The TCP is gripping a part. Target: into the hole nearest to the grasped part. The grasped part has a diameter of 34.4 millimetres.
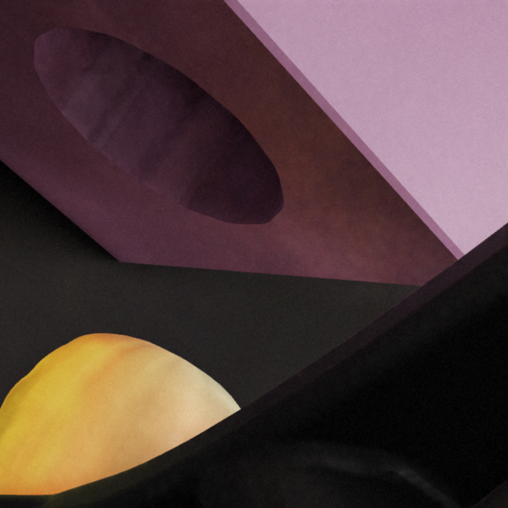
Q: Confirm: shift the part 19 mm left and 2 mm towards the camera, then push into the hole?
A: Not yet. Tilt the part's tail end 3° left and 3° towards the camera, pivoting on its leading end. Then make that move, and guide it straight in.
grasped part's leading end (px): (182, 358)
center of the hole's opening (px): (155, 134)
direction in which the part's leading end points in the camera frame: [0.50, -0.86, 0.07]
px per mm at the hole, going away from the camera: 3.0
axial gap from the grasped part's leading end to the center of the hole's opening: 22 mm
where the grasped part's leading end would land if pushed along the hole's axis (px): (272, 219)
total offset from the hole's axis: 19 mm
